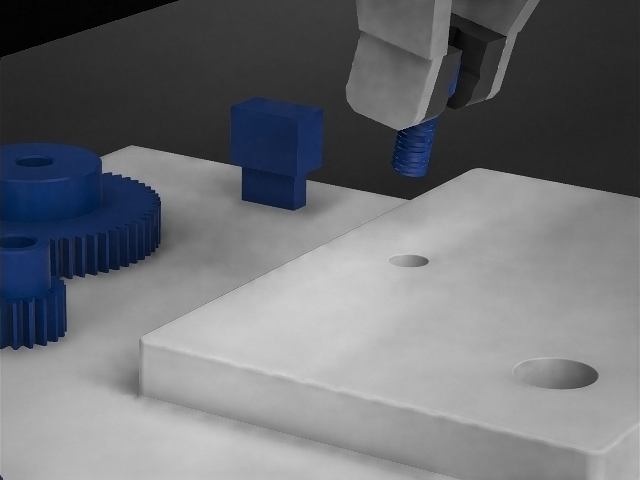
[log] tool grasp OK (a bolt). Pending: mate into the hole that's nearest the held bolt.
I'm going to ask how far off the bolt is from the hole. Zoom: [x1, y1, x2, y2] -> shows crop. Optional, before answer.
[290, 80, 520, 310]
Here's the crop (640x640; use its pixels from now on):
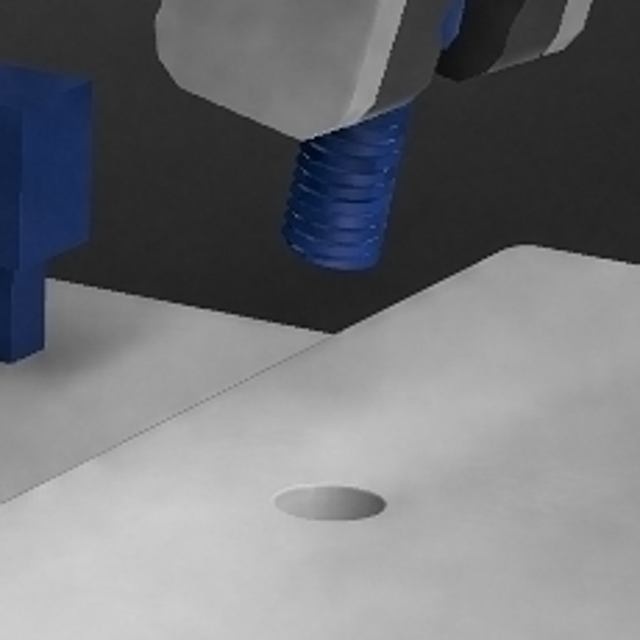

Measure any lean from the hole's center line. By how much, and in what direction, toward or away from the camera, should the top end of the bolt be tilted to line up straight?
7° away from the camera

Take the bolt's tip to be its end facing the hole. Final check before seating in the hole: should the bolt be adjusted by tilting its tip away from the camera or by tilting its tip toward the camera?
It should be adjusted by tilting its tip 7° toward the camera.

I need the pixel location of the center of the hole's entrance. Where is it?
(329, 501)

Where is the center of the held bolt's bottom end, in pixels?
(329, 247)

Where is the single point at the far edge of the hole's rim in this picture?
(330, 483)

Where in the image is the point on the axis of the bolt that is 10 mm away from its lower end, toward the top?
(353, 134)

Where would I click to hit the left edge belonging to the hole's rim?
(274, 499)

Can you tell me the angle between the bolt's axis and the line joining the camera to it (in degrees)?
67

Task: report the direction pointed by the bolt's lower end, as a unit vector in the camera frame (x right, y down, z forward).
[-0.17, 0.89, 0.43]

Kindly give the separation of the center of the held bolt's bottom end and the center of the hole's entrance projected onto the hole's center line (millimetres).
21.7

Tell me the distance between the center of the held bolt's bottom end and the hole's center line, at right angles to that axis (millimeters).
0.7
